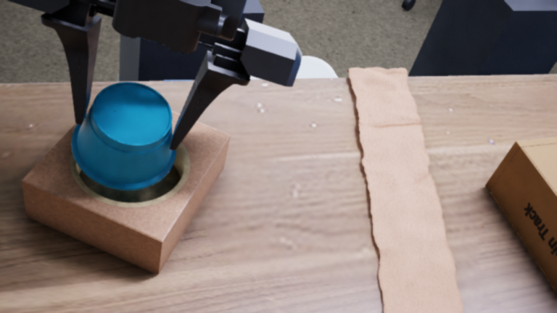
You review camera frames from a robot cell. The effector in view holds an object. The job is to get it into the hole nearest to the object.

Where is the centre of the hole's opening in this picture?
(131, 161)

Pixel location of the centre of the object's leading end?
(125, 146)

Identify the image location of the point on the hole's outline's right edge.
(184, 163)

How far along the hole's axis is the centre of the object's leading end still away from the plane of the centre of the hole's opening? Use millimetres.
8 mm

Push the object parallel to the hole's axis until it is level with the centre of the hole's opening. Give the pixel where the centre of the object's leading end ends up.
(124, 153)

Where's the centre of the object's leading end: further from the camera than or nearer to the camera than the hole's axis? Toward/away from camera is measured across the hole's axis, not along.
Further

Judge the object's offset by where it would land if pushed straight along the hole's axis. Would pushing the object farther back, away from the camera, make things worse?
Yes

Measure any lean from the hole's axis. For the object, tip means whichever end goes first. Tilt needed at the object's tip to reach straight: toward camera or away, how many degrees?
Toward, 9°

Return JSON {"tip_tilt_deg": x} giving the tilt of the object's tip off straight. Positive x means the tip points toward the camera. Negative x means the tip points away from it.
{"tip_tilt_deg": -9}

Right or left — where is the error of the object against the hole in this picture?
Left

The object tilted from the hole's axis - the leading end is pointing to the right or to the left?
Left

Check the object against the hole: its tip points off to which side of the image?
Left
